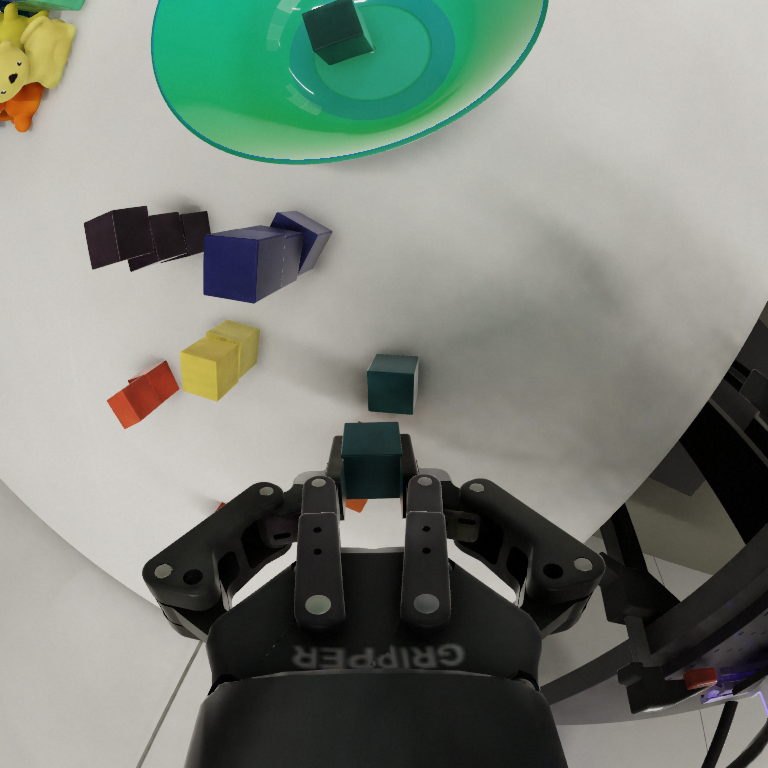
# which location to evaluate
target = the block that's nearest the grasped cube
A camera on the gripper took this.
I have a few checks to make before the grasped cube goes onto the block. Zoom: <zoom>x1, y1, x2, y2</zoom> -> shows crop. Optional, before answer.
<zoom>340, 340, 520, 520</zoom>
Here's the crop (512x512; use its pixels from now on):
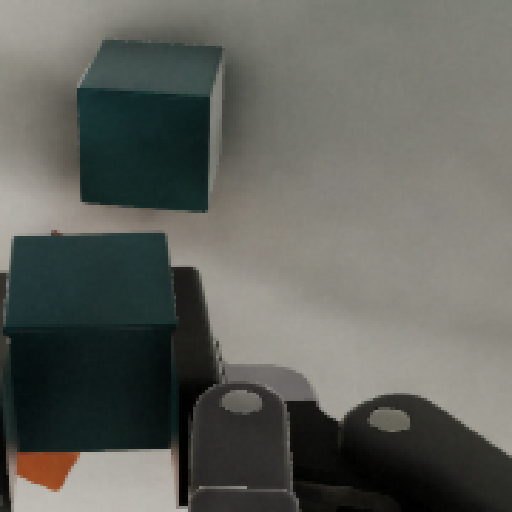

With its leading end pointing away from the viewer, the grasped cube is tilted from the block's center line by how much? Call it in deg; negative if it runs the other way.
4

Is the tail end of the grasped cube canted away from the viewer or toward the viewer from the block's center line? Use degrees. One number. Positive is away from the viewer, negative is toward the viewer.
-4

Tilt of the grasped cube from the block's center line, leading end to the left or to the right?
left

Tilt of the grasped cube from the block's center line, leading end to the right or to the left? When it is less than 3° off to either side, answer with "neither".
left

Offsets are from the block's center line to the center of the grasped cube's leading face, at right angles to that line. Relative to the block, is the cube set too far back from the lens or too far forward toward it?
Too far back from the lens, 9.9 mm.

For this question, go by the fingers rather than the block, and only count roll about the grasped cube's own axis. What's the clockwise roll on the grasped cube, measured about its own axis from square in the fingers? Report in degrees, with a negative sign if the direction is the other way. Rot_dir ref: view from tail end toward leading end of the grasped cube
-1
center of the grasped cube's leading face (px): [91, 295]
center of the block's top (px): [142, 153]
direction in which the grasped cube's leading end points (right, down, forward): [-0.03, -0.45, 0.89]
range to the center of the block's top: 20.5 cm
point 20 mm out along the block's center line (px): [124, 206]
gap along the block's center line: 0.0342 m
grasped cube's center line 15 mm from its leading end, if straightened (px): [72, 349]
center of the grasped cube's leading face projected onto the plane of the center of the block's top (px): [126, 194]
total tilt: 12°
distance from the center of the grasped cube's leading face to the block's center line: 0.0099 m
